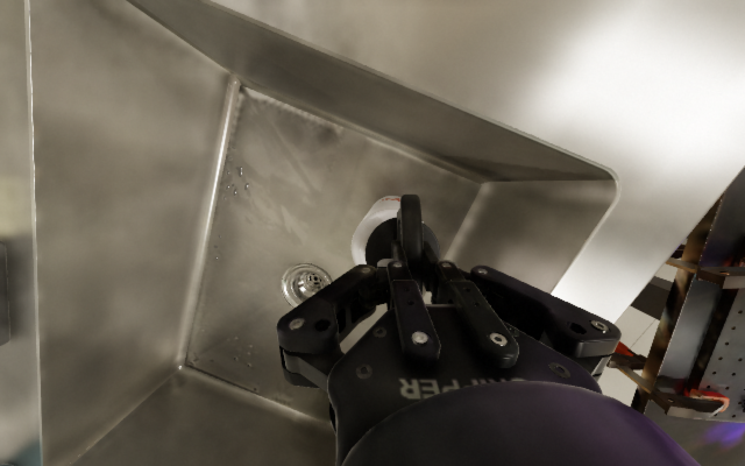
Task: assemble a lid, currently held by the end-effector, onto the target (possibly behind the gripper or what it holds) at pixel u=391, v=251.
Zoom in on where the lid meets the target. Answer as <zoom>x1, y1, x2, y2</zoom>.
<zoom>340, 170, 490, 320</zoom>
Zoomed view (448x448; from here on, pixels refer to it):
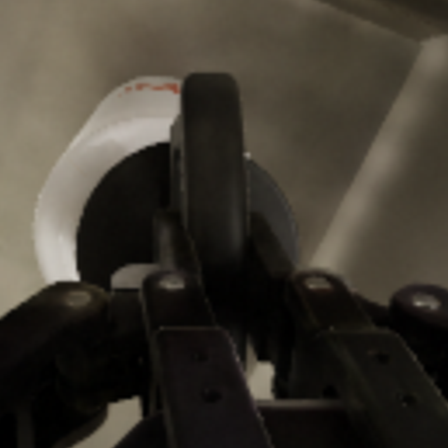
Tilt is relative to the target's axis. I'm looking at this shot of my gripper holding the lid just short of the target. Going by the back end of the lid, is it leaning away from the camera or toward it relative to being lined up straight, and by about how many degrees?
Toward the camera, 16.7°
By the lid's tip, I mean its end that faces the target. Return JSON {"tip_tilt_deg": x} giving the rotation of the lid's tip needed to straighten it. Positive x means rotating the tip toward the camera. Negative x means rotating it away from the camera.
{"tip_tilt_deg": 16.7}
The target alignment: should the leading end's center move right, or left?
Left
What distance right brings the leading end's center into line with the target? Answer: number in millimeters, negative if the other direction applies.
-8.4
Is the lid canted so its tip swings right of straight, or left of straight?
Left
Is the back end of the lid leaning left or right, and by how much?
Right, 6.8°
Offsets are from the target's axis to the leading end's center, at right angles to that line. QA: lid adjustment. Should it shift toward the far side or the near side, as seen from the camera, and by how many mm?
Far side, 4.8 mm
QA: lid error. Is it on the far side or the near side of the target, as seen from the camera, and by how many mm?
Near side, 4.8 mm
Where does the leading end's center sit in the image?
(178, 247)
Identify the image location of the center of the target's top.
(153, 241)
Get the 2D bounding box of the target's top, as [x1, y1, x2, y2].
[37, 125, 271, 346]
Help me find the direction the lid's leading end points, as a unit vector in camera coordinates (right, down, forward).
[-0.02, 0.05, 1.00]
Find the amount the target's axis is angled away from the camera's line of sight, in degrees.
18.7
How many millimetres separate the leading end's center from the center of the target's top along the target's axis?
Can't tell exactly from this far: probably 2 to 27 mm. A closer look would settle it.
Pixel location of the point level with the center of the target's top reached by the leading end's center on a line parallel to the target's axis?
(176, 228)
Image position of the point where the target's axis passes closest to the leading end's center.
(153, 261)
